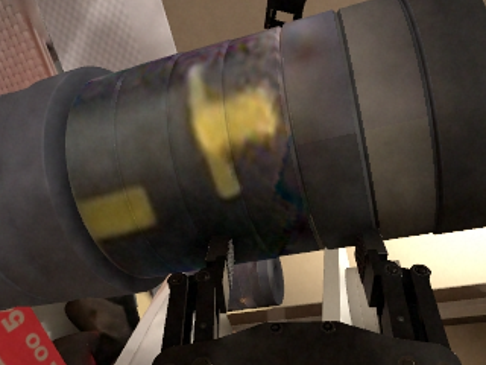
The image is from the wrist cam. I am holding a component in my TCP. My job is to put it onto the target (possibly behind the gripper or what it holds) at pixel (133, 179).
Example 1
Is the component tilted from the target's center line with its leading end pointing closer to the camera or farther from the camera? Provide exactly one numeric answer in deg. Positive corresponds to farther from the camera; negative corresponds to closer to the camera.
-1

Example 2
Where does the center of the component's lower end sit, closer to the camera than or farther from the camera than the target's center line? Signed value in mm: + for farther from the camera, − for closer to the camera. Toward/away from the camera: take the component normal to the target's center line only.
+0.5

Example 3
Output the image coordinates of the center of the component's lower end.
(136,178)

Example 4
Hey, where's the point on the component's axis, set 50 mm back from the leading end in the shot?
(217,160)

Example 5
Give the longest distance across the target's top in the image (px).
233 px

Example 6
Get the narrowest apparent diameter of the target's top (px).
130 px

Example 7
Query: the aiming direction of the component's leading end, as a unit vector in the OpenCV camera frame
[-0.96, 0.18, 0.23]

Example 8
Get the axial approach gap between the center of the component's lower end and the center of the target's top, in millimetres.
1.8 mm

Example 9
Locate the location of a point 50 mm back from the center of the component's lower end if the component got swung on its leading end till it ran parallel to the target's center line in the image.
(216,160)

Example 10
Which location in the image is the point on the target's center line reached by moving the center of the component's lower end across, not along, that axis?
(136,179)

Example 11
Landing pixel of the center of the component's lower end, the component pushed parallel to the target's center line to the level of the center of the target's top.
(134,179)
